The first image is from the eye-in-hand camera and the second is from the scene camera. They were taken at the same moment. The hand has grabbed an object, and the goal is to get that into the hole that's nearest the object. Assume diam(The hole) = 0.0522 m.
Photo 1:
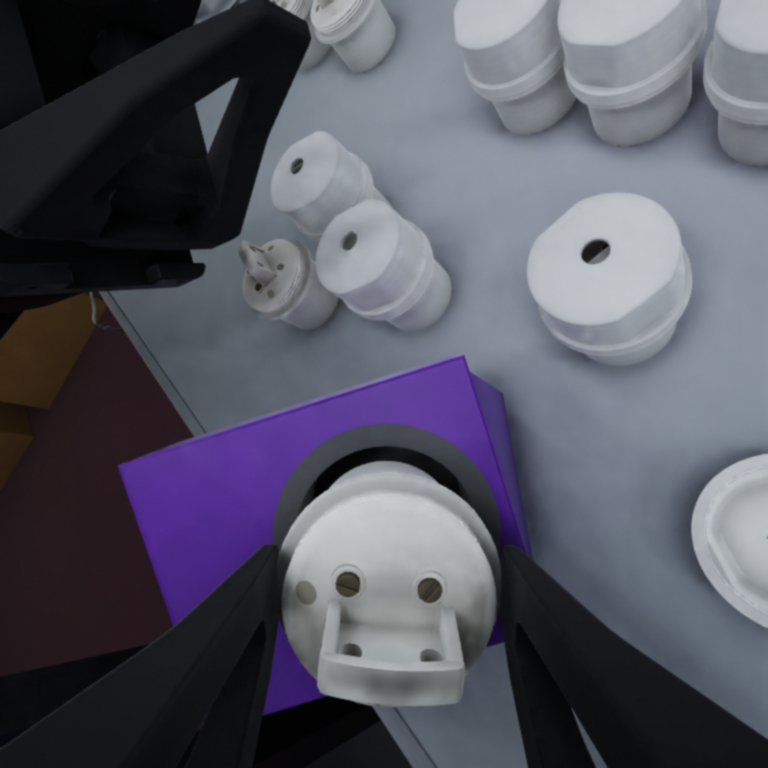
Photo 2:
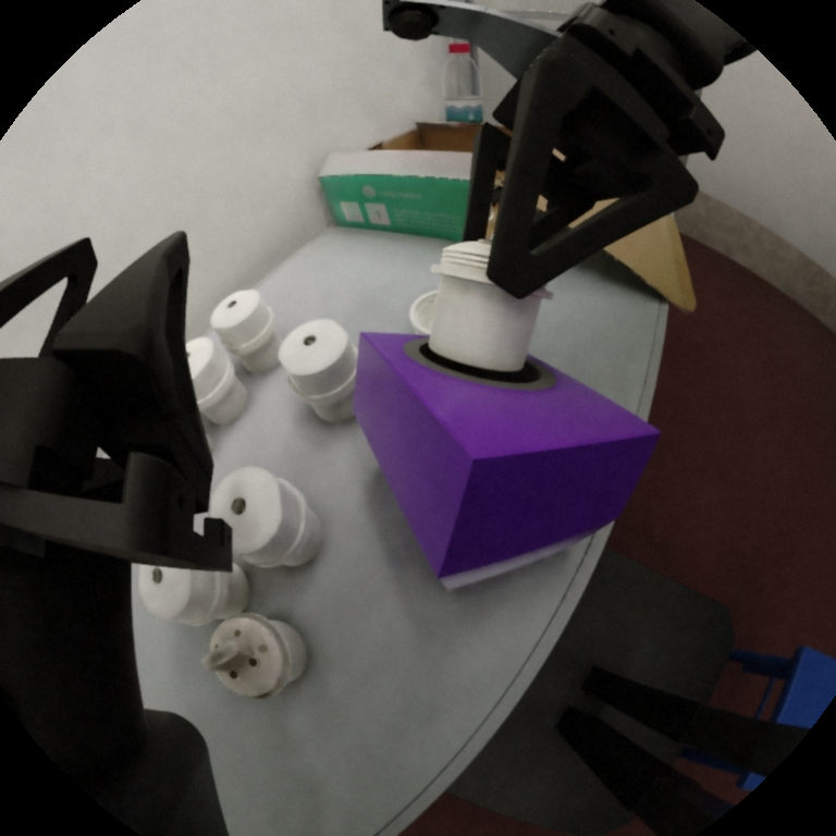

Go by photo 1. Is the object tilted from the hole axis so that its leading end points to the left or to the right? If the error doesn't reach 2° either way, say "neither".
neither
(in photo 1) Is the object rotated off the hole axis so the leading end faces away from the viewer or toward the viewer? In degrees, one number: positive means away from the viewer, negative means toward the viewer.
-1
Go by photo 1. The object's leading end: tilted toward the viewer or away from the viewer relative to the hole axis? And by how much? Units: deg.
Toward, 1°
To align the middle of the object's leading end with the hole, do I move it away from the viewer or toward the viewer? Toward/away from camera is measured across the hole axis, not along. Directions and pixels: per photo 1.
Away
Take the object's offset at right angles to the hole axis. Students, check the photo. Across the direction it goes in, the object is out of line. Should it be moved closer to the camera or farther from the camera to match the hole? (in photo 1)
Farther
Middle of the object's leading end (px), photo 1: [385, 529]
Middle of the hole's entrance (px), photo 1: [386, 537]
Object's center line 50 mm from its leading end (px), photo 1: [391, 635]
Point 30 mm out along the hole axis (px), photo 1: [386, 586]
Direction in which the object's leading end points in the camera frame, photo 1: [-0.01, -0.07, 1.00]
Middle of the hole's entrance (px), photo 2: [481, 359]
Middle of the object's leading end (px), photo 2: [475, 355]
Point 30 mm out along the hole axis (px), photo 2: [495, 288]
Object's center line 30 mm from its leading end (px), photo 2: [491, 284]
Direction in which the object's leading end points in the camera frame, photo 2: [-0.17, 0.89, 0.41]
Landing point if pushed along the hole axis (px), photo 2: [475, 358]
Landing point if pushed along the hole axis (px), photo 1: [385, 528]
